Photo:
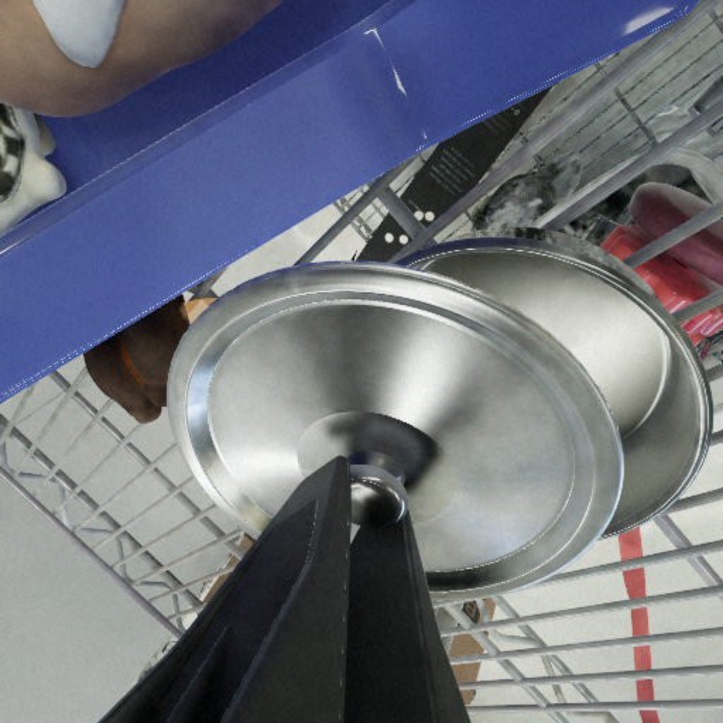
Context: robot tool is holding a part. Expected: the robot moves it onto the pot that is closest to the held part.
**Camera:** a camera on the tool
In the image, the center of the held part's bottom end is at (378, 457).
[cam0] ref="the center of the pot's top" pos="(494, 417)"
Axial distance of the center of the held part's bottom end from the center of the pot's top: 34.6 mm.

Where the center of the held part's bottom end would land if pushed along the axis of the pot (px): (426, 374)
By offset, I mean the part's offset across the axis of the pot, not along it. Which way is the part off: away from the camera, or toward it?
toward
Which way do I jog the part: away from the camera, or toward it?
away
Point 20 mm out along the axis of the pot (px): (476, 466)
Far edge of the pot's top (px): (438, 520)
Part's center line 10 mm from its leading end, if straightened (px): (360, 488)
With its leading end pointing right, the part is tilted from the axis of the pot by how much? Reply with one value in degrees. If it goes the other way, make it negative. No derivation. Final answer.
-10
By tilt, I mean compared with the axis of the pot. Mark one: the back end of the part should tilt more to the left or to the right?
left
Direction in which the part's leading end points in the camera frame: [0.24, -0.58, 0.78]
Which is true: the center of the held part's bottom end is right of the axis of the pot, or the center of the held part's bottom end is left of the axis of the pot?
Left
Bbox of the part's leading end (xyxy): [204, 290, 580, 571]
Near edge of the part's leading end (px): (434, 303)
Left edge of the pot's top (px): (332, 342)
